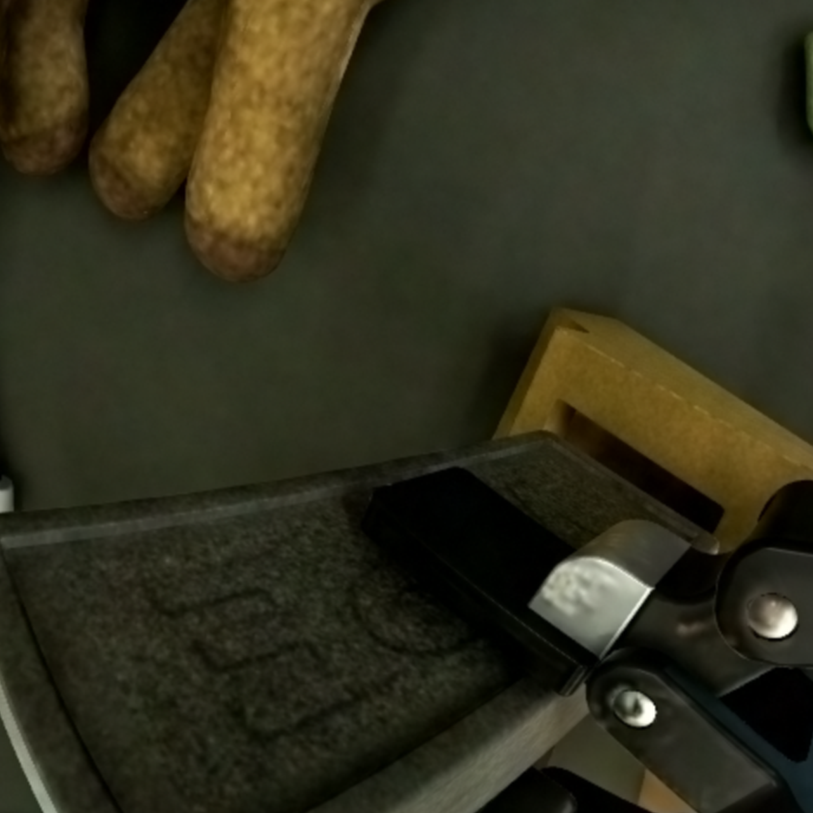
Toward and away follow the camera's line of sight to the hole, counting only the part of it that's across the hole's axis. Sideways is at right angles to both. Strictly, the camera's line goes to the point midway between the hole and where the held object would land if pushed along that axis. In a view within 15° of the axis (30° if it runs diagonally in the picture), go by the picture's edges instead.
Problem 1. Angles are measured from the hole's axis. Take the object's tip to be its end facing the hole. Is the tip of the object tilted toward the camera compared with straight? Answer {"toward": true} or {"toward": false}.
{"toward": false}
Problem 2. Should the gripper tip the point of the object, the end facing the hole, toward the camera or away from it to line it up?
Toward the camera
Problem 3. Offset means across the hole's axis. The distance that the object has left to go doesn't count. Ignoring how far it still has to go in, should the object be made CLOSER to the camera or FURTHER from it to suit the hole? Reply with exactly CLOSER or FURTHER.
FURTHER
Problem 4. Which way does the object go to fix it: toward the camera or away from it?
Away from the camera, 4.1 mm.
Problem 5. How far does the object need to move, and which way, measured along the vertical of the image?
6.0 mm toward the top
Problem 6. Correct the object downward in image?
No
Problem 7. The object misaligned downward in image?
Yes
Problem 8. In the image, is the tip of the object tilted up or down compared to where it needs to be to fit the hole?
up
